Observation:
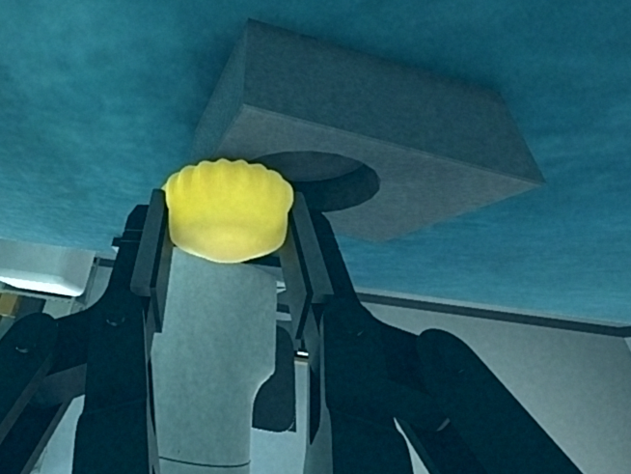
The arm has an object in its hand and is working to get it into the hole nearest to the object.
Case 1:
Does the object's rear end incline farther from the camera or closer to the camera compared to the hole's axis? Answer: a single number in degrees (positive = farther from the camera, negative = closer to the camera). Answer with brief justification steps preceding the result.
Leading end at [226, 191]
20 mm back along its center line: [226, 247]
If it were straight, that would be at [221, 248]
The difference has a component of 1.5 px closer to the camera
At about 0.92 px/mm, that's 1.5 / 0.92 = 1.6 mm
Its rear end leans asin(1.6 / 20) = 5° that way, so its leading end points farther from the camera
=> -5
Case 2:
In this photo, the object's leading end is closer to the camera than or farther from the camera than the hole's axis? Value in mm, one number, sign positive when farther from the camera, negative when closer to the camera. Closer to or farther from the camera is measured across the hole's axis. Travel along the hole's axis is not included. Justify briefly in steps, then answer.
Leading end at [226, 191], hole at [301, 186]
Gap along the axis ≈ 2.7 mm
Pushed straight in, it lands at [226, 184]
Its miss has a component of 1.8 px farther from the camera
Scale that way ≈ 1.21 px/mm
Offset = 1.8 / 1.21 = 1.5 mm
=> 1.5
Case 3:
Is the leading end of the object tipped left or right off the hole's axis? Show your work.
Leading end at [226, 191]
20 mm back along its center line: [226, 247]
If it were straight, that would be at [221, 248]
The difference has a component of 6.0 px right
At about 3.09 px/mm, that's 6.0 / 3.09 = 1.9 mm
Its rear end leans asin(1.9 / 20) = 5° that way, so its leading end points left
=> left
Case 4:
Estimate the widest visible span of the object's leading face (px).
124 px
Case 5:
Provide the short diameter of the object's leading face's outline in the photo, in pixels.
62 px
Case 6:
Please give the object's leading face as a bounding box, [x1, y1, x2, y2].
[165, 156, 288, 217]
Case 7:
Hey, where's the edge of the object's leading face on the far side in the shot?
[230, 218]
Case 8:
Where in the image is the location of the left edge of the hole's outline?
[230, 182]
